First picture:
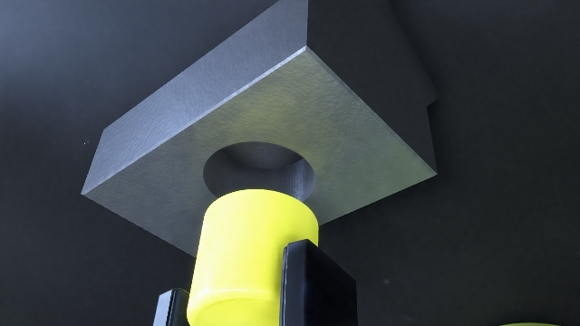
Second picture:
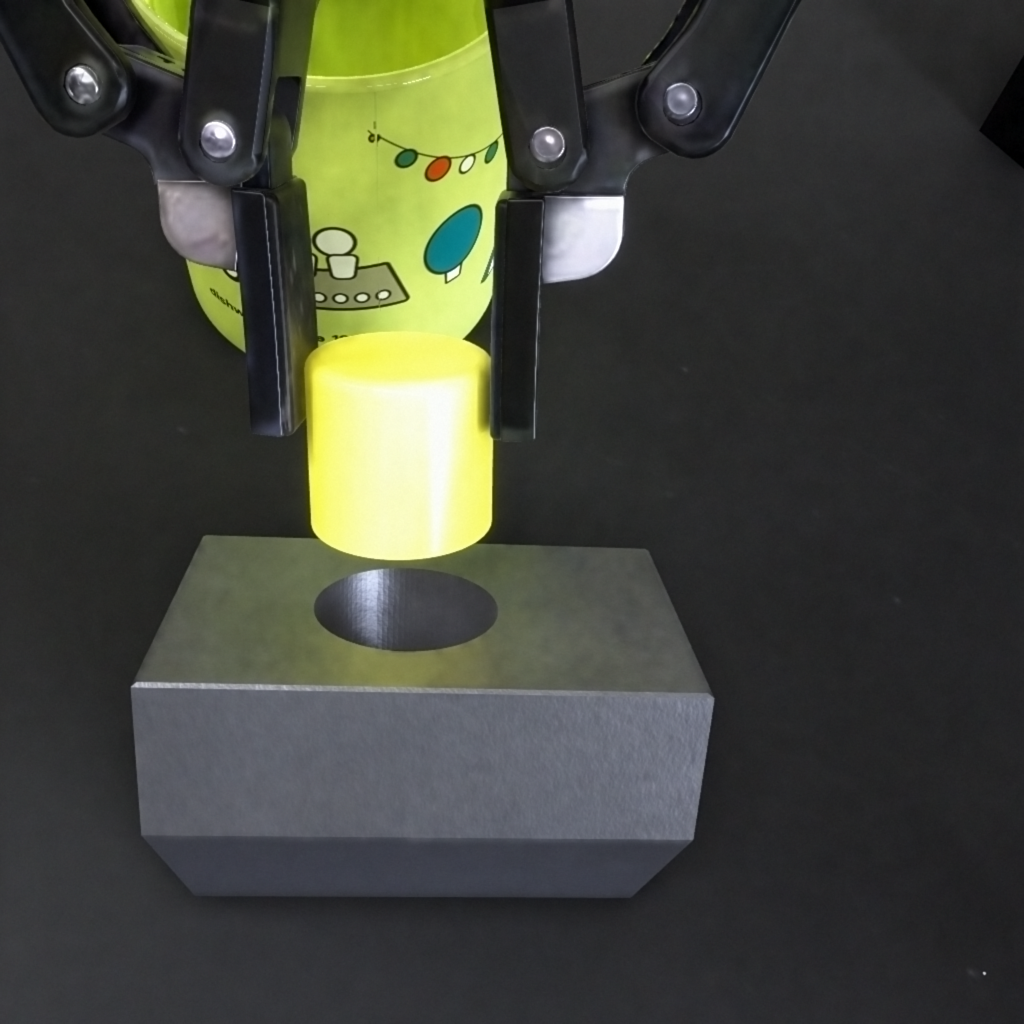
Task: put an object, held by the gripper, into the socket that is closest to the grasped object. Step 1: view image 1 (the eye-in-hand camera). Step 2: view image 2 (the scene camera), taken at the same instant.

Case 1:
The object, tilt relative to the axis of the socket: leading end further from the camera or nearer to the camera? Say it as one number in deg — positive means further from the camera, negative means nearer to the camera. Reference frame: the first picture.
4
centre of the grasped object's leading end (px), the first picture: (261,226)
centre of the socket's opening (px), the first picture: (259,179)
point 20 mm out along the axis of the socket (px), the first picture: (253,238)
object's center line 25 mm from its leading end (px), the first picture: (252,310)
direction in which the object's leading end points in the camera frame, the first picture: [0.05, -0.72, 0.69]
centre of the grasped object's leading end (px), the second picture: (402,519)
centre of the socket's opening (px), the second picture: (406,606)
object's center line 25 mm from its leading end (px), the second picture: (399,380)
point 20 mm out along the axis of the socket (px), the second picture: (410,501)
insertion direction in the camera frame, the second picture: [-0.06, 0.93, 0.37]
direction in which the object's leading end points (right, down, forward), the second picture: [-0.03, 0.91, 0.42]
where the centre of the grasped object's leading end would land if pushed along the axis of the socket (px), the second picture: (399,603)
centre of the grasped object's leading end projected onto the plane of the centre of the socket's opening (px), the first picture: (265,179)
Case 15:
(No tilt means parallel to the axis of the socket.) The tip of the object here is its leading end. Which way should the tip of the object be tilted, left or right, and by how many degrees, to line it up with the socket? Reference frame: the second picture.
Left, 2 degrees
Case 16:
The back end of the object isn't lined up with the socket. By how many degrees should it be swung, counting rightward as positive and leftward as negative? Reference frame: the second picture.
+2°
